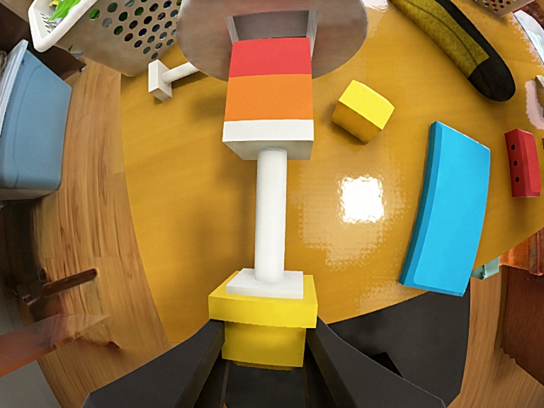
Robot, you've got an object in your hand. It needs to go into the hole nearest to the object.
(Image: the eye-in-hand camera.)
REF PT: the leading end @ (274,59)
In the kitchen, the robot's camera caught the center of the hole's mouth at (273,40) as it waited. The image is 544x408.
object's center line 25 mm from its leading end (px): (273,105)
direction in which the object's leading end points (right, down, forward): [0.03, -1.00, 0.03]
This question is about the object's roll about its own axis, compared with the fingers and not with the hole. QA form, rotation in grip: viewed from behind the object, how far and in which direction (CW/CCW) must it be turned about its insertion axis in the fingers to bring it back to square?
8° CW
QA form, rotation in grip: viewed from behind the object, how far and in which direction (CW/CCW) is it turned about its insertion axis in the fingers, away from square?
8° CCW
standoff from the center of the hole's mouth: 5 mm
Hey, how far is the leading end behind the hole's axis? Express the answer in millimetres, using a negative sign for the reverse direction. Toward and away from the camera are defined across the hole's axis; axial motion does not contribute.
8
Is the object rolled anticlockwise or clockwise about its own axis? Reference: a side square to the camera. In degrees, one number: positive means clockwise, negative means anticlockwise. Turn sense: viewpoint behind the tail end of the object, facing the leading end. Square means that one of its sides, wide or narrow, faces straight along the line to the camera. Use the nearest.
-7
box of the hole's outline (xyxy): [224, 10, 319, 67]
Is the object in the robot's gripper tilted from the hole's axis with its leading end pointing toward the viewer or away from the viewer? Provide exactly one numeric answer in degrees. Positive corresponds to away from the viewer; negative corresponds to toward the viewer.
-1
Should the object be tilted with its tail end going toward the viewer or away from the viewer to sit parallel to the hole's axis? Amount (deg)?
1° toward
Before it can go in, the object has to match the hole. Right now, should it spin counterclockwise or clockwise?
clockwise
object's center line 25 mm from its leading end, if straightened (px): (279,104)
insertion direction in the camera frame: [-0.07, -1.00, 0.05]
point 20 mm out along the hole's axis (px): (277,74)
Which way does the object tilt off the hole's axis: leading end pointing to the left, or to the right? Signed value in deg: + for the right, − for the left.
6
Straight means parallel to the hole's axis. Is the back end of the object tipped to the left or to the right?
left
